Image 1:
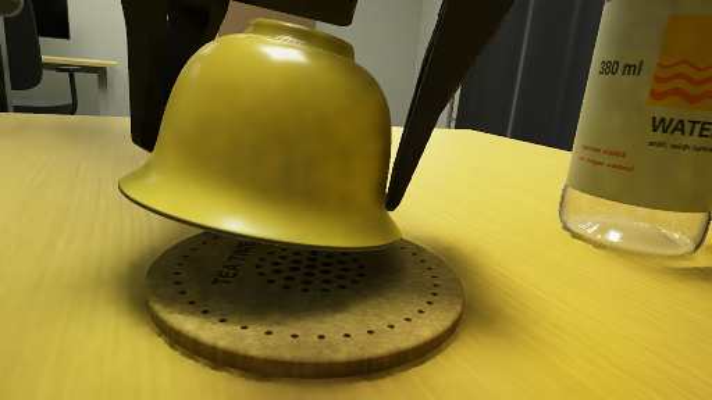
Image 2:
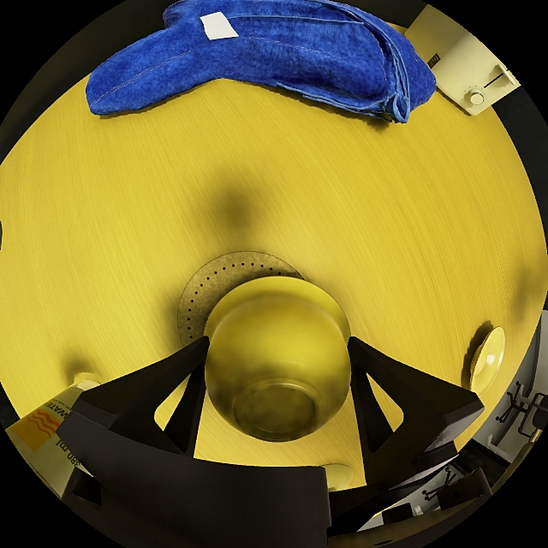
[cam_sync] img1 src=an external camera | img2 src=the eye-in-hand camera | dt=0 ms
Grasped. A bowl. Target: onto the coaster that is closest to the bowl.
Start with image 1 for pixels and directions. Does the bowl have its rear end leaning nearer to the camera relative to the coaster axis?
no

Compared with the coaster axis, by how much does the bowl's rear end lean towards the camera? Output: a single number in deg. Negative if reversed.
-5

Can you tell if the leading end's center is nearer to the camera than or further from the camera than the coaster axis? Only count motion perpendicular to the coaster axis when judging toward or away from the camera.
further

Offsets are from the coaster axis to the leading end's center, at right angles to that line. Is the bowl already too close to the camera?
No

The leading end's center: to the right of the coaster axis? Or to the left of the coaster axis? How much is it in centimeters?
1.5 cm left

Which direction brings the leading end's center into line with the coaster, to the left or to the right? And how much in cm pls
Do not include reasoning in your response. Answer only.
1.5 cm right

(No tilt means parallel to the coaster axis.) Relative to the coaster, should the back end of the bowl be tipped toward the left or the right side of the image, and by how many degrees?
Toward the left side, 9 degrees

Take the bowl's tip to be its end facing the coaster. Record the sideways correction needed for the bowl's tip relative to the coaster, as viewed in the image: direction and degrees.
Right, 9°
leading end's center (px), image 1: (268, 207)
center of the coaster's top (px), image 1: (311, 266)
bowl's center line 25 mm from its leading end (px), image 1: (283, 134)
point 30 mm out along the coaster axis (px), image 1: (317, 173)
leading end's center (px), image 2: (277, 350)
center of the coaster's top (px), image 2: (247, 324)
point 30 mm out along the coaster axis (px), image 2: (247, 337)
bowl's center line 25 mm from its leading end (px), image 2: (277, 372)
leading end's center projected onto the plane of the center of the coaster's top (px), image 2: (274, 343)
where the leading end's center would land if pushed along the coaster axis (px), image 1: (267, 245)

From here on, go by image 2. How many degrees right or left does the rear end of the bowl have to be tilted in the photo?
9° right.

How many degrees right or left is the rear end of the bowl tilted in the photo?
9° left.
